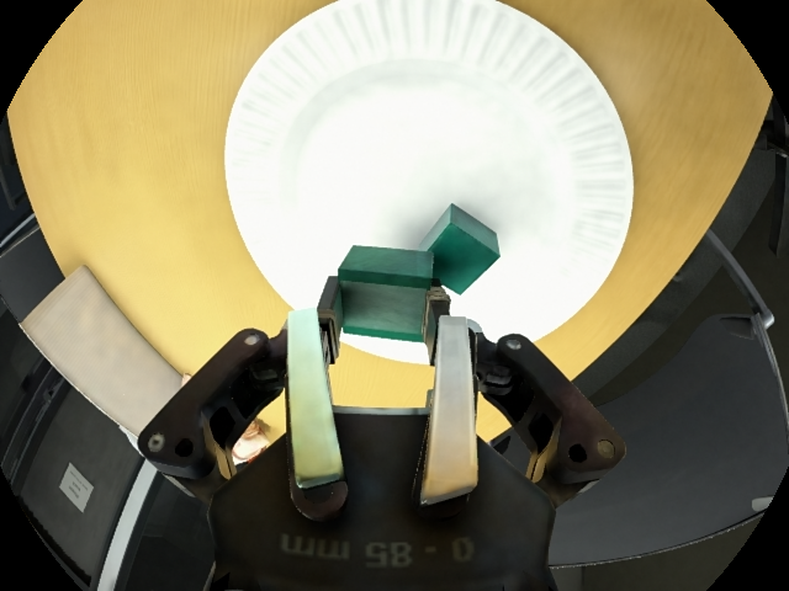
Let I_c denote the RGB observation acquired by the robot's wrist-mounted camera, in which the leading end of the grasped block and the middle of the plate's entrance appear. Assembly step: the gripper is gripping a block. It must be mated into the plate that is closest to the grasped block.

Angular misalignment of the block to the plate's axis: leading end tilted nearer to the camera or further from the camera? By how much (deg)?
Further, 9 deg
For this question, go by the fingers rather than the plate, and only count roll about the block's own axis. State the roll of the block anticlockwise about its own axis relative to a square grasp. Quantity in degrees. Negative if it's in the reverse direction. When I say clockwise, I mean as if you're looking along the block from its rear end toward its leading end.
0
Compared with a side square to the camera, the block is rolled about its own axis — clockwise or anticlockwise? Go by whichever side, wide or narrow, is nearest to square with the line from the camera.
Anticlockwise
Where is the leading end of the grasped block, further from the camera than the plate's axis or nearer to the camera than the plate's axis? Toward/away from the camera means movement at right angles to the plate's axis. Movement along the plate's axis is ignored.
Further
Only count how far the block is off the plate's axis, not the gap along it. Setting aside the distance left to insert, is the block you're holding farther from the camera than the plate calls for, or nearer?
Farther
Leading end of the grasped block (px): (391, 278)
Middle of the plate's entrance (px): (408, 219)
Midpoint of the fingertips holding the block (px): (383, 292)
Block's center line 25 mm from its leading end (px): (383, 306)
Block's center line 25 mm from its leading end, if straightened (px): (381, 312)
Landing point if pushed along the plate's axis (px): (397, 259)
